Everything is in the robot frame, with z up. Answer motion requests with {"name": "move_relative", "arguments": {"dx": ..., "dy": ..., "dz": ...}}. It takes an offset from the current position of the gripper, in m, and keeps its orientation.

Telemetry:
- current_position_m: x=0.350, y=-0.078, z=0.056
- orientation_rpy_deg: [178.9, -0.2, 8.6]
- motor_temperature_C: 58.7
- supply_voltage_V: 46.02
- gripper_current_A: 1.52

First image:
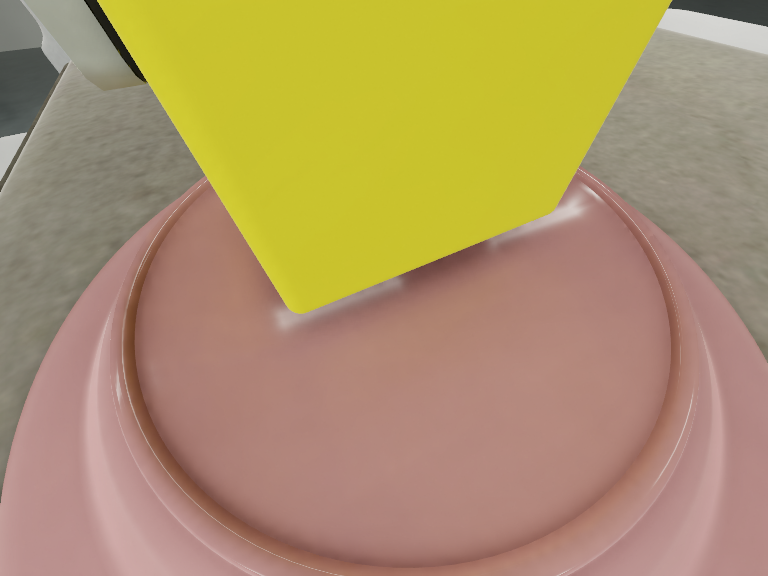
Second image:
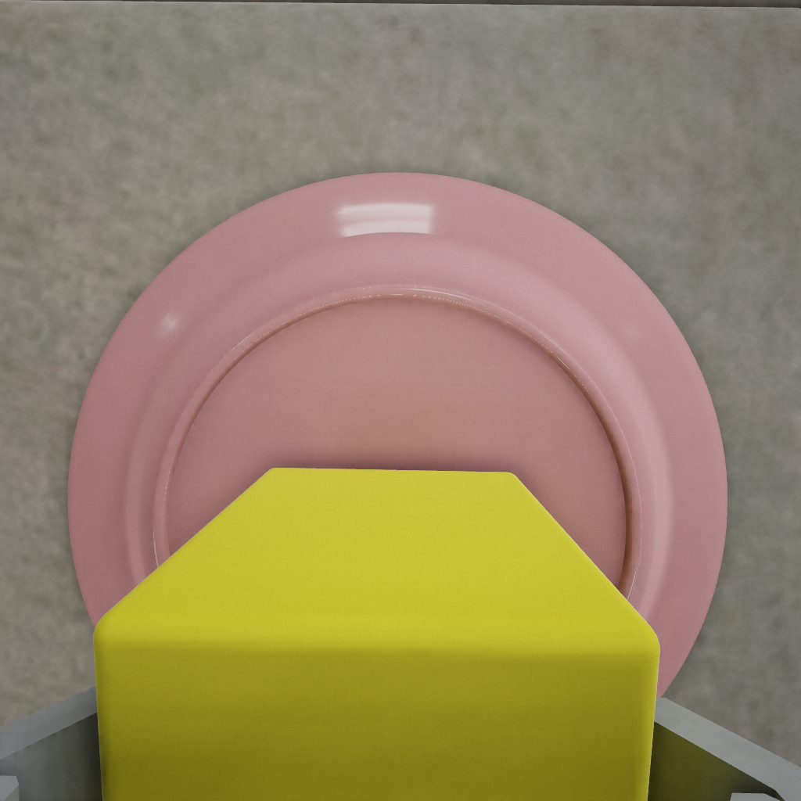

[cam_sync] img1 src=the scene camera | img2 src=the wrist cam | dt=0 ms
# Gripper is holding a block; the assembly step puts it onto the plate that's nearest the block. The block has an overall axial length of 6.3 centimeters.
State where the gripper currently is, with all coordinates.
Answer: x=0.350, y=-0.078, z=0.056
